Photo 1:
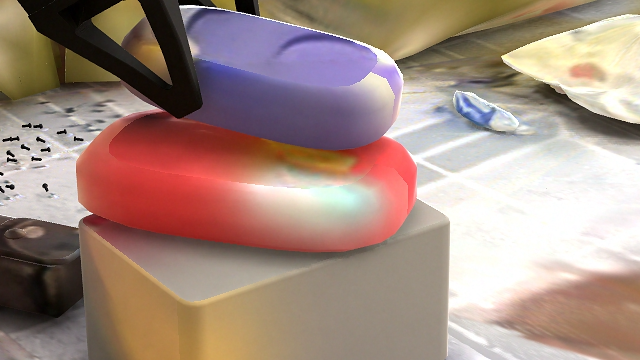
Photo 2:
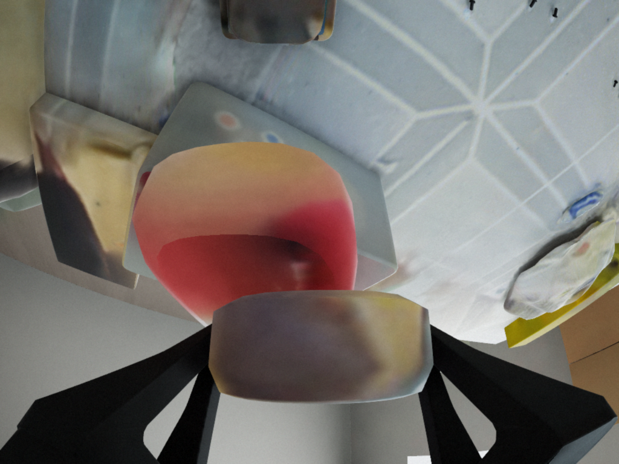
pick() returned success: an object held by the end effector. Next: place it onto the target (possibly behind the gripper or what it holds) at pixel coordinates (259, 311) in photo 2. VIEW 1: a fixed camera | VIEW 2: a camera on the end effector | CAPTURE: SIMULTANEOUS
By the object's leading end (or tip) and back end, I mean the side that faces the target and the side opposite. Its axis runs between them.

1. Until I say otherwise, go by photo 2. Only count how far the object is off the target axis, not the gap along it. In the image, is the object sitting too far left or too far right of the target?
Right
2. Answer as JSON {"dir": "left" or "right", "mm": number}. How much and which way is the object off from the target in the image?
{"dir": "right", "mm": 27.0}
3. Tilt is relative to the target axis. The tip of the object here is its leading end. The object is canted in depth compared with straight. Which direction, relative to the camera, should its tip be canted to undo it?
Away from the camera
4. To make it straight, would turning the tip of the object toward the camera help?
No
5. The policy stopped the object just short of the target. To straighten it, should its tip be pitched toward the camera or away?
Its tip should be pitched away from the camera.
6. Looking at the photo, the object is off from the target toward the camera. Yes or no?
Yes
